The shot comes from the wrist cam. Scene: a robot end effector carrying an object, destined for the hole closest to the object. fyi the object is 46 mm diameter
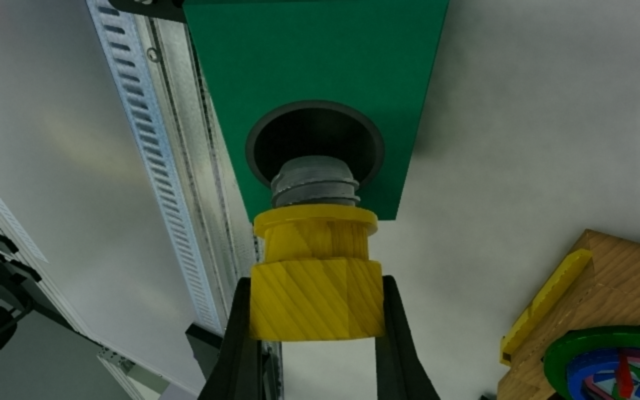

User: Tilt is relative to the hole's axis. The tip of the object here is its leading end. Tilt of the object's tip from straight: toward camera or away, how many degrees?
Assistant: Toward, 22°

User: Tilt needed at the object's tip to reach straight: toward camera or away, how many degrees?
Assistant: Away, 22°

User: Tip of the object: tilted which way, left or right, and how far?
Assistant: 2° to the left
